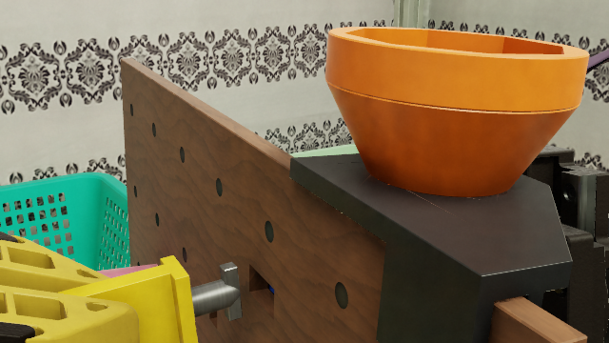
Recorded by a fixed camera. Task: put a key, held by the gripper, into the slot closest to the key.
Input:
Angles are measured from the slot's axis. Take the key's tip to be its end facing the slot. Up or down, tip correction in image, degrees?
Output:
Down 5°
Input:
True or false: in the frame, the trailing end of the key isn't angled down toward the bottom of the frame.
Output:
False
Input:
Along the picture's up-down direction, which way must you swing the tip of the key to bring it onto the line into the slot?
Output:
Downward
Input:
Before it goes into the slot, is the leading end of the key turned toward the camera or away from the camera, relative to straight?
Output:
toward
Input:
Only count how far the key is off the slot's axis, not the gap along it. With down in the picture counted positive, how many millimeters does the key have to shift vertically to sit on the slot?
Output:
2 mm
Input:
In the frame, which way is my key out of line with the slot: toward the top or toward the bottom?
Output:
top
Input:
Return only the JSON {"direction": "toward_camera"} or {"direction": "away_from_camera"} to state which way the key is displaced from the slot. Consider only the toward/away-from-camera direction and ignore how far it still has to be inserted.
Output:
{"direction": "toward_camera"}
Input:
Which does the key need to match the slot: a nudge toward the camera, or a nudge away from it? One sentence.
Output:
It needs a nudge away from the camera.
